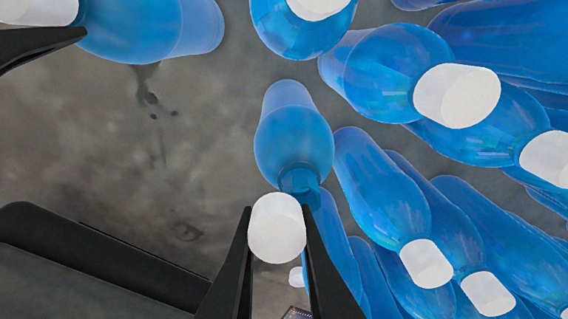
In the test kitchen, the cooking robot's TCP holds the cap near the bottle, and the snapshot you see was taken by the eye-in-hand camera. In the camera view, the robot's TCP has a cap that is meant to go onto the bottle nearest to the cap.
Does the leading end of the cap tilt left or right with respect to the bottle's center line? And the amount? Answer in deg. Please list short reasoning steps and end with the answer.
Leading end at (277, 215)
20 mm back along its center line: (277, 235)
If it were straight, that would be at (277, 241)
The difference has a component of 0.8 px right
At about 1.92 px/mm, that's 0.8 / 1.92 = 0.4 mm
Its back end leans asin(0.4 / 20) = 1° that way, so its leading end points left
Answer: left, 1°

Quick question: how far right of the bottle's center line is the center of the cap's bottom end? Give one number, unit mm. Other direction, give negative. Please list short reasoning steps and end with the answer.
Leading end at (277, 215), bottle at (302, 202)
Gap along the axis ≈ 9.5 mm
Pushed straight on, it lands at (277, 205)
Its miss has a component of 25.5 px left
Scale that way ≈ 1.57 px/mm
Offset = 25.5 / 1.57 = 16.2 mm
Answer: -16.2

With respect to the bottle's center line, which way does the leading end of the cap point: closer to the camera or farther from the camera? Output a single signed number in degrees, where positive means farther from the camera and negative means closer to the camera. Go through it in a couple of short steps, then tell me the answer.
Leading end at (277, 215)
20 mm back along its center line: (277, 235)
If it were straight, that would be at (277, 241)
The difference has a component of 5.6 px closer to the camera
At about 1.4 px/mm, that's 5.6 / 1.4 = 4.0 mm
Its back end leans asin(4.0 / 20) = 12° that way, so its leading end points farther from the camera
Answer: 12
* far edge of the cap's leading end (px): (279, 237)
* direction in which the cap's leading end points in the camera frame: [-0.03, -0.27, 0.96]
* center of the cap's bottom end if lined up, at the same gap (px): (304, 212)
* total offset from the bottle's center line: 16.2 mm
